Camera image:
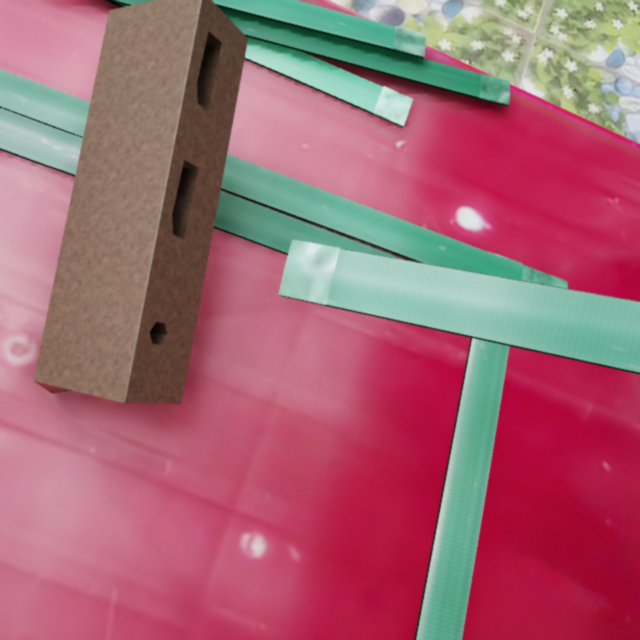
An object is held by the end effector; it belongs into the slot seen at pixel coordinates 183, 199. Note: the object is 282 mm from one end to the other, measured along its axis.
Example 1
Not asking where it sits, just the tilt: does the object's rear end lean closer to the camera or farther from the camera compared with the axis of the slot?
farther
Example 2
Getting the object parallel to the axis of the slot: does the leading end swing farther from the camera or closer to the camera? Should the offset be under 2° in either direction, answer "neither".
farther
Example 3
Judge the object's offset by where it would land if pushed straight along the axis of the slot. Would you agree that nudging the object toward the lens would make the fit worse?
No
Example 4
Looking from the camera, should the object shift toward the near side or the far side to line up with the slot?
Near side
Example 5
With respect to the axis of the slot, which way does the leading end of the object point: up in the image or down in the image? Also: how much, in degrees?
7° up
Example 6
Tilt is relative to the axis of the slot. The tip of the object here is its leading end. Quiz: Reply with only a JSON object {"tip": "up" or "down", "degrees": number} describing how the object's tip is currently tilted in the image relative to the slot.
{"tip": "up", "degrees": 7}
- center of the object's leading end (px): x=285, y=267
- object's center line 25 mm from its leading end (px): x=373, y=284
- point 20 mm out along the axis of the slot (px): x=243, y=200
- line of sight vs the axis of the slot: 48°
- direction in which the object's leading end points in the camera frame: [-0.92, -0.21, 0.33]
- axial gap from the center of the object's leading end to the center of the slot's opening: 27.3 mm
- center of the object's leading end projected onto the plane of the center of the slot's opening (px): x=206, y=261
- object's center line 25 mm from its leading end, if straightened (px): x=371, y=273
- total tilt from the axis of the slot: 10°
